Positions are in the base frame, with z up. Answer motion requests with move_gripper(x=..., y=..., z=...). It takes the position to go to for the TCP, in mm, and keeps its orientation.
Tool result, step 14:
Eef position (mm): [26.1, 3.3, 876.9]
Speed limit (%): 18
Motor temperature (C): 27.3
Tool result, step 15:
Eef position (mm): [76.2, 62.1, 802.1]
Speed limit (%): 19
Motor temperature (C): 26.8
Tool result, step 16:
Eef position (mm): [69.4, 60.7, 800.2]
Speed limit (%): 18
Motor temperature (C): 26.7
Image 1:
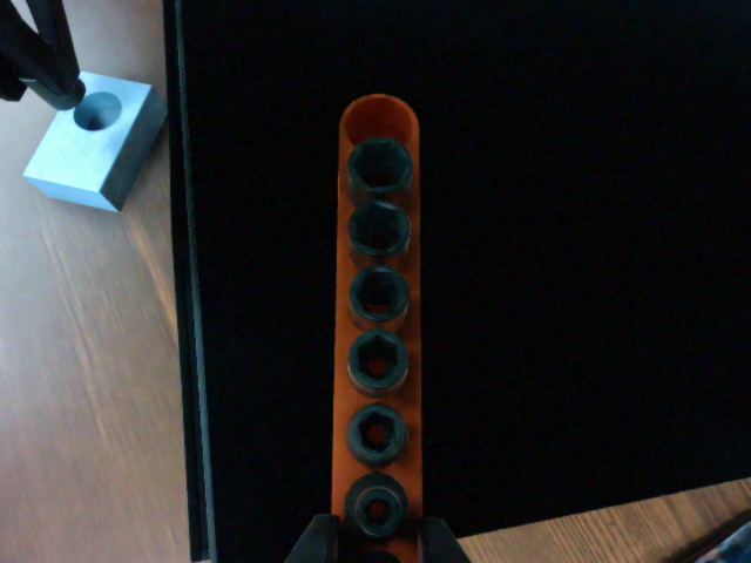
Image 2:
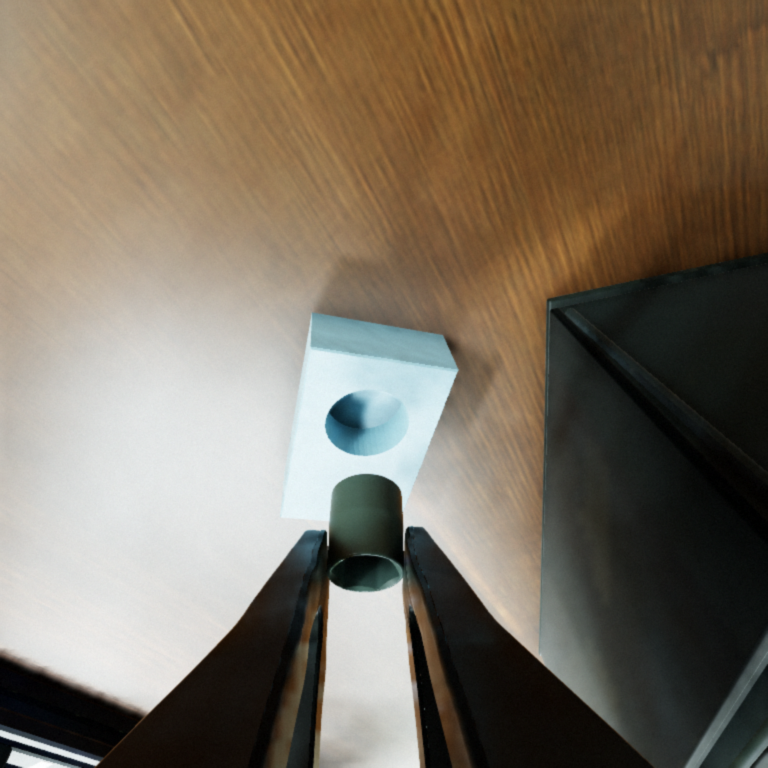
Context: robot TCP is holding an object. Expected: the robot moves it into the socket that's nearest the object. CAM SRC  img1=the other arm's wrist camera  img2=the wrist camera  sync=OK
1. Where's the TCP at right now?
[69.4, 60.7, 800.2]

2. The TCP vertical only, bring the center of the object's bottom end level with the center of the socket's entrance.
move_gripper(x=69.4, y=60.7, z=782.4)
